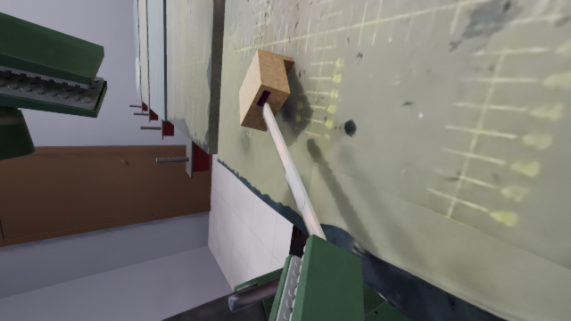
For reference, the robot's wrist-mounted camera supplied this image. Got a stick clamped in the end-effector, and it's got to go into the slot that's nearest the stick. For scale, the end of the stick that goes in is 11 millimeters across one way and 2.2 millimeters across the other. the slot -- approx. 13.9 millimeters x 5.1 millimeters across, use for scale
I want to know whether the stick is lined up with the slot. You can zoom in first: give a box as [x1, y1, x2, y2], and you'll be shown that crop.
[210, 60, 310, 160]
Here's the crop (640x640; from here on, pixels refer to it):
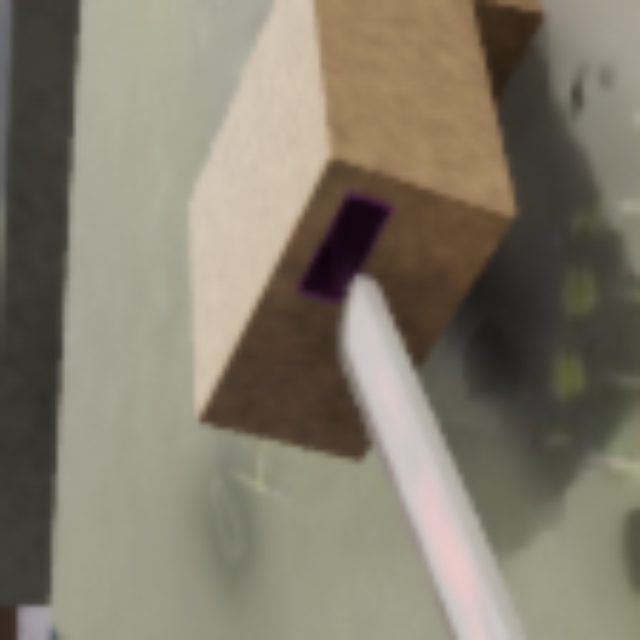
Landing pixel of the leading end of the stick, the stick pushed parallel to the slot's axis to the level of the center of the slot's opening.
(344, 247)
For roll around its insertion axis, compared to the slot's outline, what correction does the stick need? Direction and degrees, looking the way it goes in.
Clockwise 12°
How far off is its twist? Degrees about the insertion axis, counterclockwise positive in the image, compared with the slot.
+12
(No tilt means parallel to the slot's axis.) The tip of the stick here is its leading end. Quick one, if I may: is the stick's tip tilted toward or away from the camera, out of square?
Away
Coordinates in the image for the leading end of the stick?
(351, 304)
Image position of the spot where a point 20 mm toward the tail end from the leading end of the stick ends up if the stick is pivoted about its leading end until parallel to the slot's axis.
(366, 441)
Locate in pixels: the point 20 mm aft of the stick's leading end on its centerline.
(402, 431)
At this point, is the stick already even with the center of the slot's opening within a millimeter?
no
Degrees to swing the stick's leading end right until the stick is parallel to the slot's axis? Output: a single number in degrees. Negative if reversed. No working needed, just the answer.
11
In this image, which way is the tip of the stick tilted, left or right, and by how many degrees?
Left, 11 degrees
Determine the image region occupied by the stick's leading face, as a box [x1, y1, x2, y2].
[335, 268, 367, 338]
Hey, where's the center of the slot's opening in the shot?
(344, 249)
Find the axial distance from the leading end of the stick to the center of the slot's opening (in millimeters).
9.2 mm
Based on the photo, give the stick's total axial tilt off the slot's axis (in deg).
11 deg
